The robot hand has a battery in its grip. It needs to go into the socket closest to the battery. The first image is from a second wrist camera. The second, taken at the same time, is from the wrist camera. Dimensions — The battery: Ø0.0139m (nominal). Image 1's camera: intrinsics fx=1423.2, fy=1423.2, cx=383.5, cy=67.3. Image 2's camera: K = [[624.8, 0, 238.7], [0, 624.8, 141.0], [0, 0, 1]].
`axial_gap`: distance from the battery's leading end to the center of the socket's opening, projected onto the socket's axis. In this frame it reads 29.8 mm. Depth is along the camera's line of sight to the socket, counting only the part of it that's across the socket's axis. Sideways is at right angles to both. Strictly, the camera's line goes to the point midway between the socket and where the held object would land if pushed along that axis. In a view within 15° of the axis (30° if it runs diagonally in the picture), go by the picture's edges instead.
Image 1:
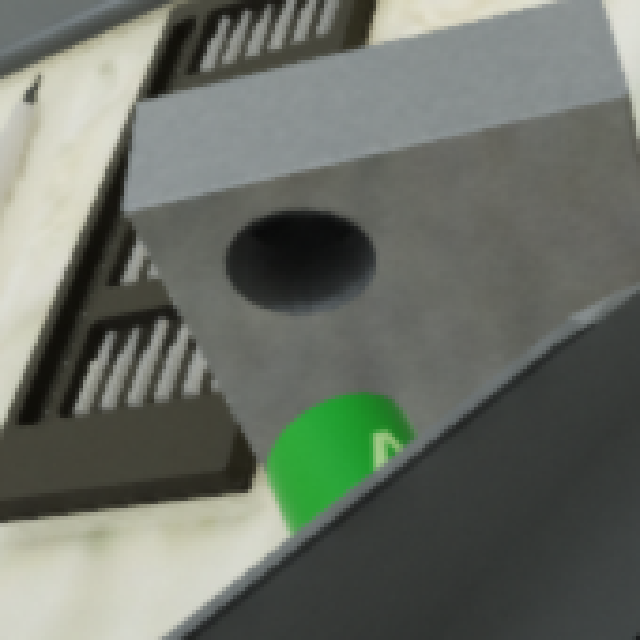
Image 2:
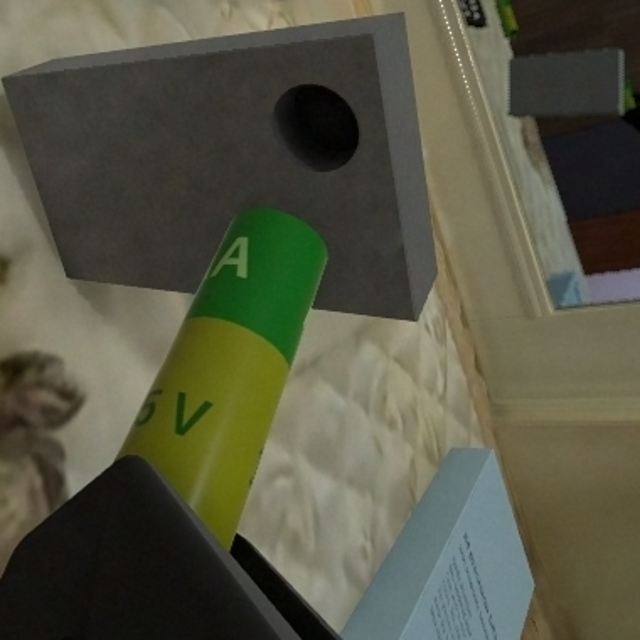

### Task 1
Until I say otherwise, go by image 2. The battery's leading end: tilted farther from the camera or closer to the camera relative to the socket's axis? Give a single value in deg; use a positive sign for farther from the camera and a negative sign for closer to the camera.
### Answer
-12
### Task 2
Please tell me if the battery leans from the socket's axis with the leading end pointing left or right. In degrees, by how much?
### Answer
16 deg left
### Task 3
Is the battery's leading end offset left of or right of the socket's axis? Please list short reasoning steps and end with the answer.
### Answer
Leading end at [281, 235], socket at [313, 129]
Gap along the axis ≈ 29.8 mm
Pushed straight in, it lands at [352, 154]
Its miss has a component of 45.6 px right
Scale that way ≈ 5.66 px/mm
Offset = 45.6 / 5.66 = 8.1 mm
Answer: right
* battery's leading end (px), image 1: [334, 442]
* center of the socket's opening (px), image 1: [301, 263]
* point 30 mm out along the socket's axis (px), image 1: [302, 494]
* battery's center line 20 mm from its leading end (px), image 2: [227, 365]
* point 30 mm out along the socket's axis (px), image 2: [232, 202]
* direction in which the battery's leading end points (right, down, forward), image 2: [0.36, -0.66, 0.67]
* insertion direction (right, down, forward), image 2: [0.48, -0.36, 0.80]
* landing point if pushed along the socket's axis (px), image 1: [327, 213]
